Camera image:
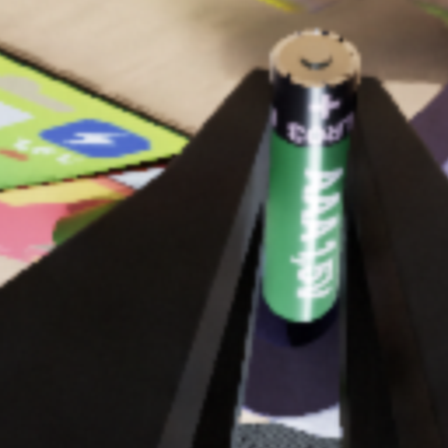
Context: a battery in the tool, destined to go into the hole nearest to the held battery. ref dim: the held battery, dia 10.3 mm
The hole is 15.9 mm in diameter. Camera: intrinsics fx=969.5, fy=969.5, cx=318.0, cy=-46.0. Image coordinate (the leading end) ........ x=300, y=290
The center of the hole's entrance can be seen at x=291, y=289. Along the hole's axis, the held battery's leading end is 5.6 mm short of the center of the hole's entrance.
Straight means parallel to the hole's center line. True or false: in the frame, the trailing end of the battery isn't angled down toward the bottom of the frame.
True
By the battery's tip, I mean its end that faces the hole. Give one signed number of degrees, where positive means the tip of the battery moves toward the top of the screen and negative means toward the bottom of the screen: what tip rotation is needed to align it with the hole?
23.7
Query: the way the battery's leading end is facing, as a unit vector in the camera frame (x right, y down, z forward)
[-0.05, 0.81, 0.59]
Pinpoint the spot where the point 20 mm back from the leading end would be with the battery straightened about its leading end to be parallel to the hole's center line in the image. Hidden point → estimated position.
x=259, y=257
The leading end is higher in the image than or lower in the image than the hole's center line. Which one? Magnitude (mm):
1 mm lower
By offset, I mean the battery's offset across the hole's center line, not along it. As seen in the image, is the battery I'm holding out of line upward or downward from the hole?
downward
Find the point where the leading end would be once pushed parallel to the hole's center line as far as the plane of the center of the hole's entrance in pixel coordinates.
x=309, y=298
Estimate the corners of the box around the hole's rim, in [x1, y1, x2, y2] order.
[238, 234, 345, 347]
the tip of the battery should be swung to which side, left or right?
right
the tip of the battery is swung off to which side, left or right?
left
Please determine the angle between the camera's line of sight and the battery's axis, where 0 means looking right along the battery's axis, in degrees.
35.0
